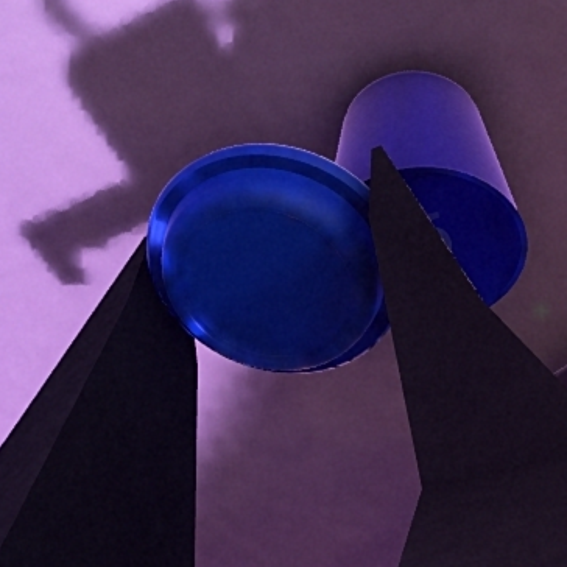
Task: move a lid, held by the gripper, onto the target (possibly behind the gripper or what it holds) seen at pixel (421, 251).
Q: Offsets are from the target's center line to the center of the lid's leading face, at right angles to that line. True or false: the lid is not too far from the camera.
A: True

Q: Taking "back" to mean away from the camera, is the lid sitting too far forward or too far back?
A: too far forward

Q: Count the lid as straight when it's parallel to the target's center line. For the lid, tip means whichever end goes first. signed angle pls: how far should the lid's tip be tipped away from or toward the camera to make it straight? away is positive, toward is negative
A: -8°

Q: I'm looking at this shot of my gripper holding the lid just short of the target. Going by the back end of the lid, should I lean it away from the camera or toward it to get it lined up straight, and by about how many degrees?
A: Away from the camera, 8°

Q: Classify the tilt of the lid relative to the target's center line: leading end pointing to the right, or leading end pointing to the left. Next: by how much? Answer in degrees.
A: 7 degrees right

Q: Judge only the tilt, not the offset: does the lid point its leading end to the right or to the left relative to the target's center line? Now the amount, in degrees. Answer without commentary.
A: 7 degrees right
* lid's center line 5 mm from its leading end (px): (267, 278)
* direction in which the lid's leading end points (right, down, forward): [0.24, -0.43, 0.87]
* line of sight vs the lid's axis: 35 degrees
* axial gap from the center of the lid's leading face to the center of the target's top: 6.1 mm
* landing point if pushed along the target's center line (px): (278, 232)
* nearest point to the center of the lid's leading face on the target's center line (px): (423, 278)
